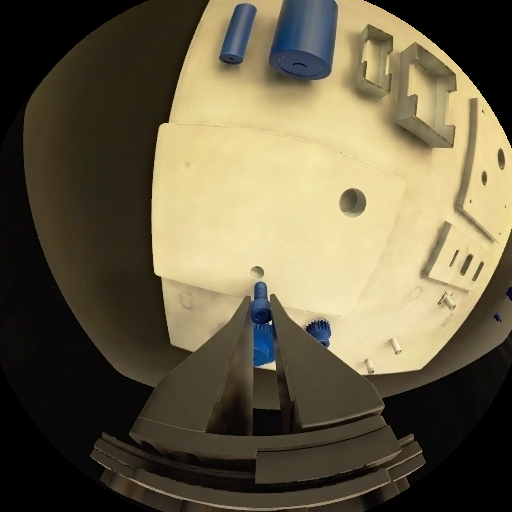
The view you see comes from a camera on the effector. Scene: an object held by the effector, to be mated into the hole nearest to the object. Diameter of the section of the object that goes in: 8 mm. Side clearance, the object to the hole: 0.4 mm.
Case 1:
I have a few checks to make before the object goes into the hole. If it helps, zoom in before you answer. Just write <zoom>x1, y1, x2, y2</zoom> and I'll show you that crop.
<zoom>210, 250, 310, 350</zoom>
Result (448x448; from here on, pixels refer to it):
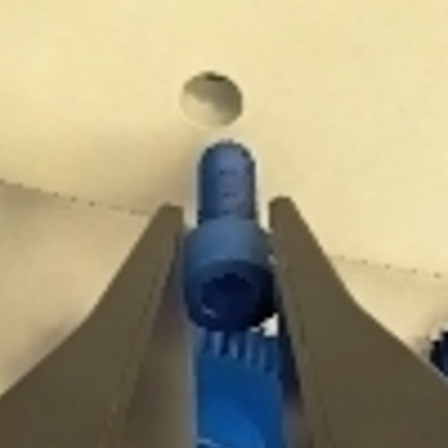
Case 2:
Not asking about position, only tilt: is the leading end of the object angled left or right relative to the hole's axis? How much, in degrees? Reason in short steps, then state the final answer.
Leading end at [227, 163]
20 mm back along its center line: [228, 254]
If it were straight, that would be at [212, 255]
The difference has a component of 15.5 px right
At about 8.04 px/mm, that's 15.5 / 8.04 = 1.9 mm
Its rear end leans asin(1.9 / 20) = 5° that way, so its leading end points left
=> 5° left
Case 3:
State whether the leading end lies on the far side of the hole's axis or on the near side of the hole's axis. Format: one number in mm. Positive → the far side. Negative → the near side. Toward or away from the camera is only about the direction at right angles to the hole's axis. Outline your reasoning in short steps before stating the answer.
Leading end at [227, 163], hole at [210, 101]
Gap along the axis ≈ 2.6 mm
Pushed straight in, it lands at [228, 153]
Its miss has a component of 48.0 px to the far side
Scale that way ≈ 5.8 px/mm
Offset = 48.0 / 5.8 = 8.3 mm
=> 8.3
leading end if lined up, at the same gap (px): [208, 111]
